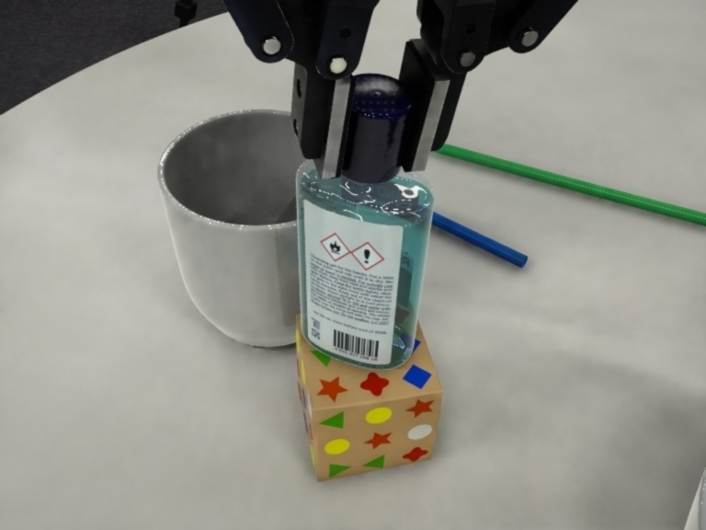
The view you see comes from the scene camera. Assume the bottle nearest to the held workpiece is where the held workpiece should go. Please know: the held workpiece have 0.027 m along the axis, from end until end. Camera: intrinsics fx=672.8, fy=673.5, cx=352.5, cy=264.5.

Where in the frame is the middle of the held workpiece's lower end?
[366, 161]
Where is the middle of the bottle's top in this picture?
[365, 171]
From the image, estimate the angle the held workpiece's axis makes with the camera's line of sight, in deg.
52°
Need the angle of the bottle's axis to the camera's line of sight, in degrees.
54°
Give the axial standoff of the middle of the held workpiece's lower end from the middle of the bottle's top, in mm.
4.6 mm
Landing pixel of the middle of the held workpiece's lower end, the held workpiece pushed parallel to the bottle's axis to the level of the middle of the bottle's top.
[365, 172]
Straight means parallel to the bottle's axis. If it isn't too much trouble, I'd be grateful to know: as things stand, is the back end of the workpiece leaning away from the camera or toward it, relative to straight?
Toward
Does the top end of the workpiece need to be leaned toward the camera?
No
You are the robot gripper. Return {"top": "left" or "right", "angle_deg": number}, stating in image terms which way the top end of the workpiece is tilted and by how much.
{"top": "right", "angle_deg": 5}
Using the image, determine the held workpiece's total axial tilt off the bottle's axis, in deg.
6°
